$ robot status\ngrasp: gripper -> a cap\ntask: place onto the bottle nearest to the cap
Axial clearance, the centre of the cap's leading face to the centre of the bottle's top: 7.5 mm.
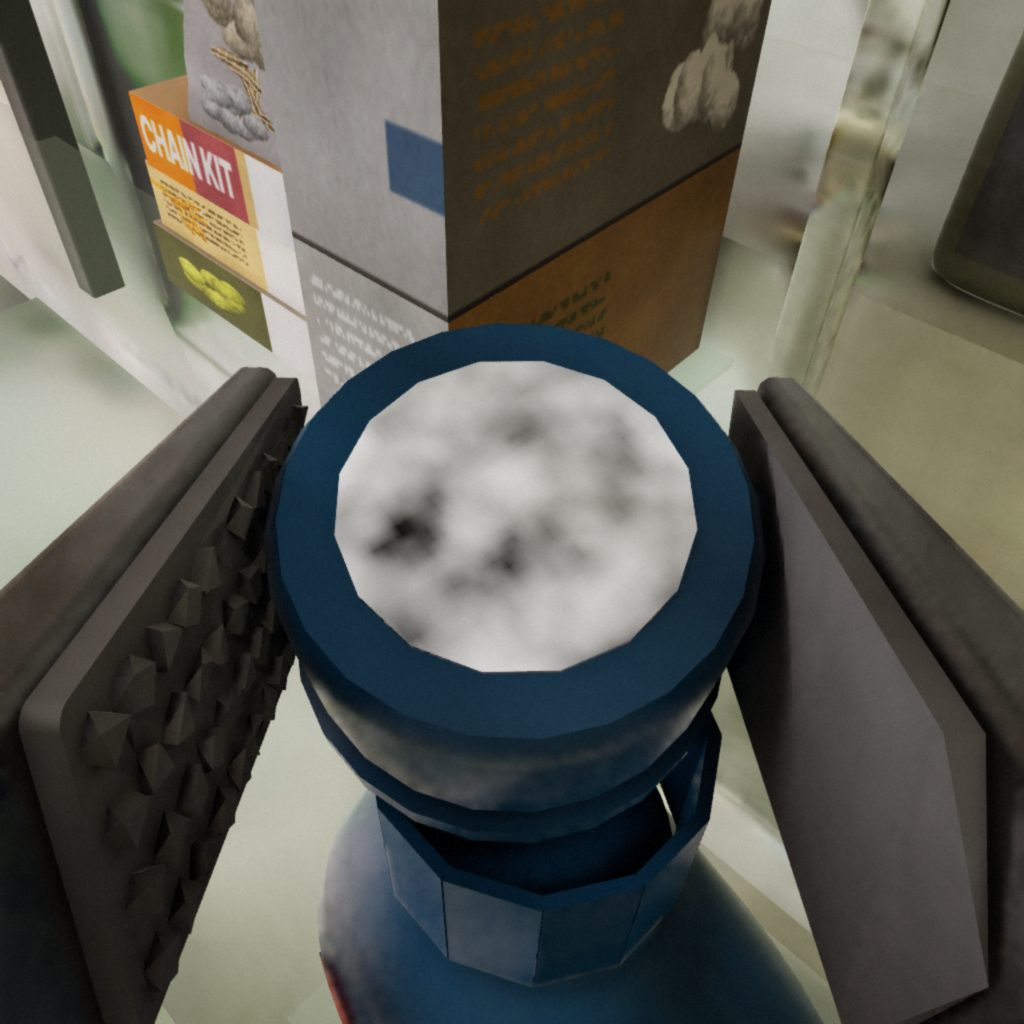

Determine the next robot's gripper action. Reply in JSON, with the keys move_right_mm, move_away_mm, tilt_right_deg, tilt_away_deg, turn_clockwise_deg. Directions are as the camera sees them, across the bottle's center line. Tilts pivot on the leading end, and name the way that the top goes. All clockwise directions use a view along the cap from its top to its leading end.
{"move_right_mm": 4.0, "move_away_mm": -7.0, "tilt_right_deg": 0, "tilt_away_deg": 15, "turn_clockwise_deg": 0}
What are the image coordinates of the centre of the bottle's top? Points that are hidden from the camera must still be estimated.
(543, 728)
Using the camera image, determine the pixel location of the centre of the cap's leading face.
(511, 626)
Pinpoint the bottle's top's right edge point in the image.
(720, 741)
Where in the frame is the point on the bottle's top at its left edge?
(369, 716)
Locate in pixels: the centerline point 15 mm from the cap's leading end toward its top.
(513, 560)
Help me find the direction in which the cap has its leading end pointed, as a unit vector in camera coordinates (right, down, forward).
[-0.01, 0.50, 0.87]
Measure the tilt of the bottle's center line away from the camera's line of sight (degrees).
31
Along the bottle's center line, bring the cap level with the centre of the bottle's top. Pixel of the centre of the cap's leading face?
(509, 668)
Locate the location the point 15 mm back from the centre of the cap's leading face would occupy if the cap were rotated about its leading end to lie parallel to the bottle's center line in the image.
(515, 524)
